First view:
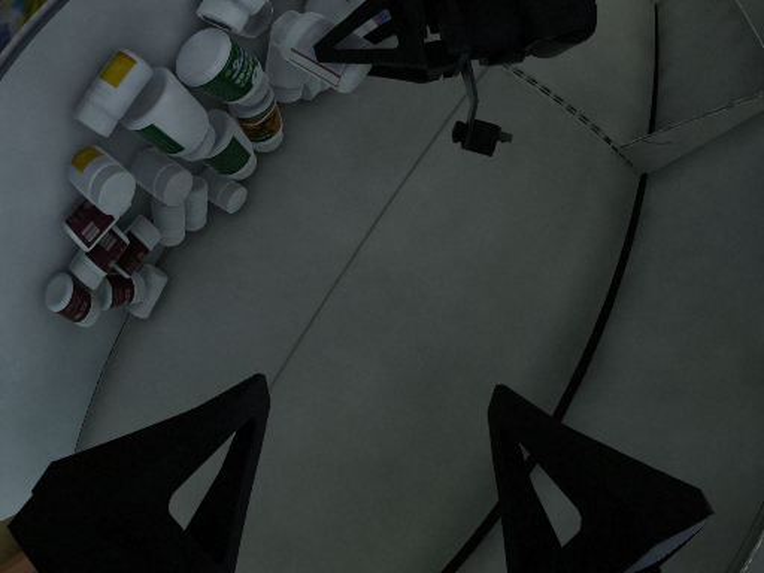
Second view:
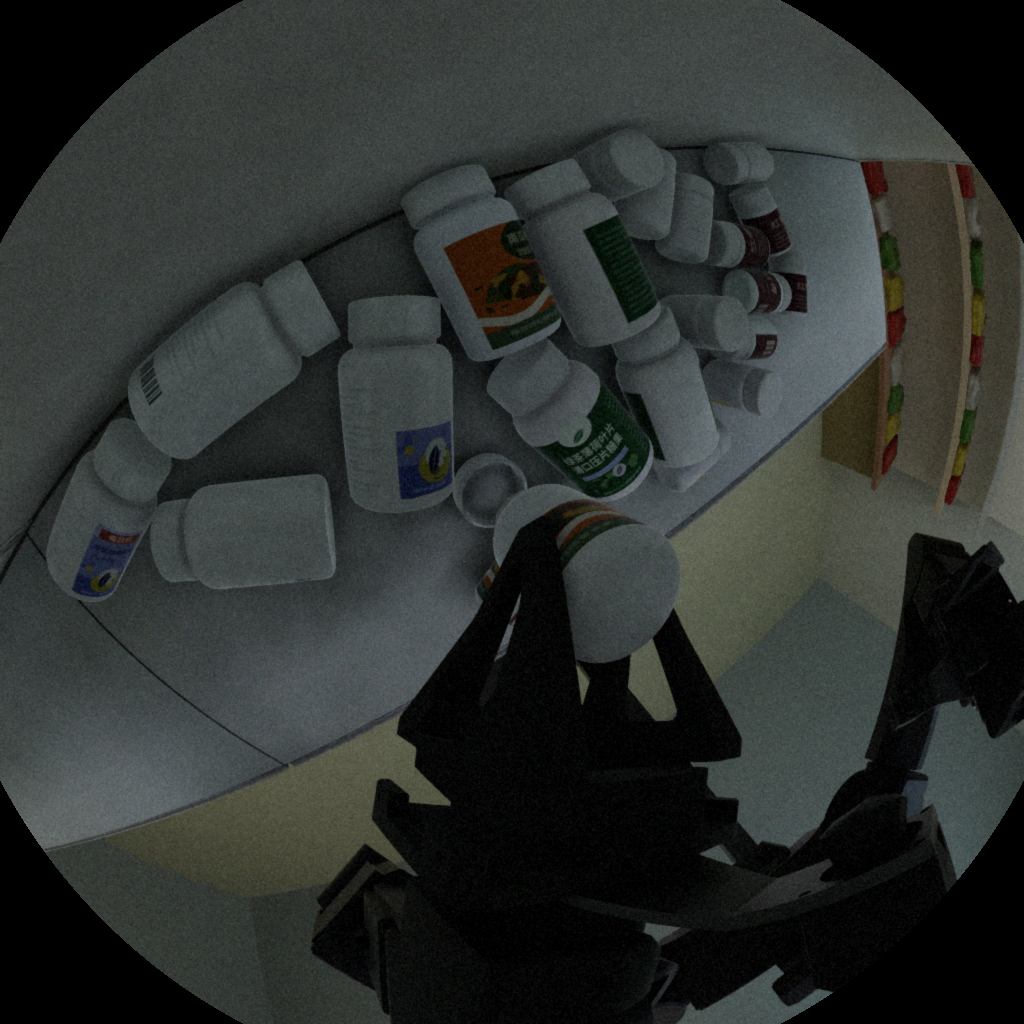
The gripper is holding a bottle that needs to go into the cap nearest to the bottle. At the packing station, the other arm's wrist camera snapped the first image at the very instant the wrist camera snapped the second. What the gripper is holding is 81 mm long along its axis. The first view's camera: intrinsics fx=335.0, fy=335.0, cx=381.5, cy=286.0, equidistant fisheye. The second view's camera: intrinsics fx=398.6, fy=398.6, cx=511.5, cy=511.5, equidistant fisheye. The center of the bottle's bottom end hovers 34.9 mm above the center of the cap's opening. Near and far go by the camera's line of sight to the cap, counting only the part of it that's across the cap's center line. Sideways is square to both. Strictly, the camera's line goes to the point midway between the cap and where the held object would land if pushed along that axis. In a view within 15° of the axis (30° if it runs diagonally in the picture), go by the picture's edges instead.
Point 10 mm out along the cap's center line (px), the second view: (500, 502)
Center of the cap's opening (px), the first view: (257, 18)
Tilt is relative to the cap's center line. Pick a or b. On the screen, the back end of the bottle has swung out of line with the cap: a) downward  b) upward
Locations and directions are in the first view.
a
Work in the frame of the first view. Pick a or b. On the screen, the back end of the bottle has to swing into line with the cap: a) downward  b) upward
b
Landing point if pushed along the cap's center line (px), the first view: (254, 18)
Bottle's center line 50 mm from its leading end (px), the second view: (579, 565)
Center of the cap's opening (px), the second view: (494, 495)
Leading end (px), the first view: (283, 27)
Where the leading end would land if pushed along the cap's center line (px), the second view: (502, 496)
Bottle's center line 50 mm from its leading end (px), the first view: (330, 52)
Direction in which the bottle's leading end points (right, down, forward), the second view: [-0.33, -0.27, 0.90]
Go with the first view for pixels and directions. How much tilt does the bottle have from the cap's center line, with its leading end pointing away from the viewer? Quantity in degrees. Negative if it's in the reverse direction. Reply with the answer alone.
-6
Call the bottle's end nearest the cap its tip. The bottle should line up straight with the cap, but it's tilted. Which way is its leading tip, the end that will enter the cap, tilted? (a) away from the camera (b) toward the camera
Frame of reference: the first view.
b
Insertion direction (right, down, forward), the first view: [-0.84, -0.54, -0.01]
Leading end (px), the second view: (528, 523)
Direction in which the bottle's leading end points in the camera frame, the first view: [-0.81, -0.57, -0.16]
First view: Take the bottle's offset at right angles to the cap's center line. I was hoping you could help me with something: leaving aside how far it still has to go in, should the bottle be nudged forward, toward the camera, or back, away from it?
back
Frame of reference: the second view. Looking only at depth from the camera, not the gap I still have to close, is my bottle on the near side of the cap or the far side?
It's on the far side.
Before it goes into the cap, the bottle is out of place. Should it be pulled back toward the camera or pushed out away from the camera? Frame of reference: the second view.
Pulled back
